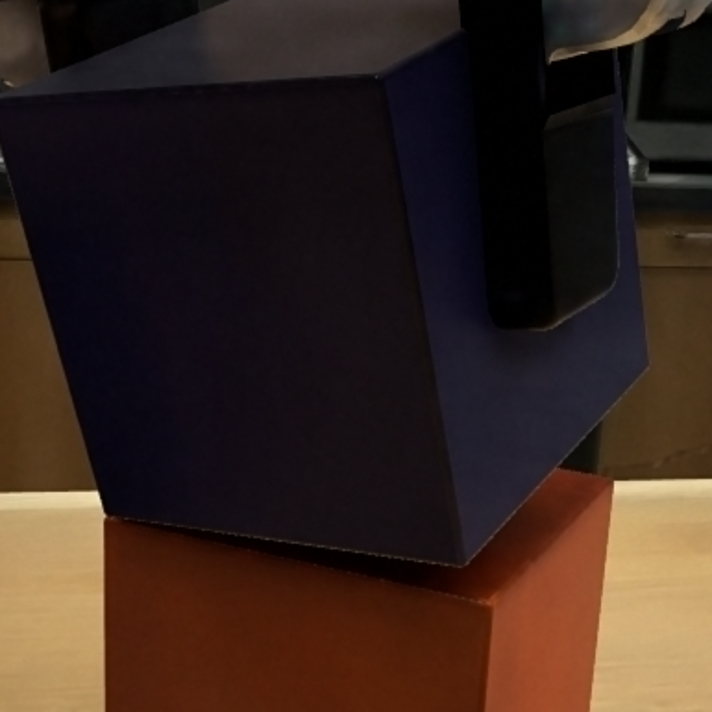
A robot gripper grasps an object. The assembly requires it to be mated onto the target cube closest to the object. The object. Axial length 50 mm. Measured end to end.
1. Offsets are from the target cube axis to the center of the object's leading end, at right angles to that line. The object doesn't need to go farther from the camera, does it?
Yes, it does.
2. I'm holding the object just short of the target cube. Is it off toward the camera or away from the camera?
It's off toward the camera.
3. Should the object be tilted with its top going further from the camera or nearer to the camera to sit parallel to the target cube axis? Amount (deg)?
8° further
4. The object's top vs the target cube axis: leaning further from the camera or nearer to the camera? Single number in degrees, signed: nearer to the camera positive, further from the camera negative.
+8
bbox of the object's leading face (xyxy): [102, 349, 652, 570]
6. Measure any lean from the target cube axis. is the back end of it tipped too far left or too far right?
left
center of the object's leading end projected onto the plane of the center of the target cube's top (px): (379, 513)
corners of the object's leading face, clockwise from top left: (102, 517), (326, 349), (652, 368), (465, 570)
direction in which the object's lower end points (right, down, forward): [0.19, 0.88, 0.43]
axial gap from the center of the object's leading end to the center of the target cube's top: 9.4 mm
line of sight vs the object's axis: 65°
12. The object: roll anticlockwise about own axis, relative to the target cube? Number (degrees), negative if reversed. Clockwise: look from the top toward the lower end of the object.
-8
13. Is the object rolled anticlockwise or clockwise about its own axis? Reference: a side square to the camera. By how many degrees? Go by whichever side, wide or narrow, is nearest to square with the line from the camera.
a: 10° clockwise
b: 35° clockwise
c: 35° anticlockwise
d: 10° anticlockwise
b
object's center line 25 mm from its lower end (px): (345, 246)
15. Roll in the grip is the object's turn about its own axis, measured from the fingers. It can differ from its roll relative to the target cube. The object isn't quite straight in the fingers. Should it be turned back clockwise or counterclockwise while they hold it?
It should be turned back counterclockwise, 2 degrees.
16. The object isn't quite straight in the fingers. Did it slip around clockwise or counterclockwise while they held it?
It slipped around clockwise, 2 degrees.
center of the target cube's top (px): (374, 495)
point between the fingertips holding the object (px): (345, 328)
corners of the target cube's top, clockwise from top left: (97, 516), (289, 417), (619, 476), (493, 604)
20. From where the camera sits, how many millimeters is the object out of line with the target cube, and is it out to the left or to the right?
0.8 mm, to the right
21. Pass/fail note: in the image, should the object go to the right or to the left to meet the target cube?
To the left
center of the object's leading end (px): (383, 441)
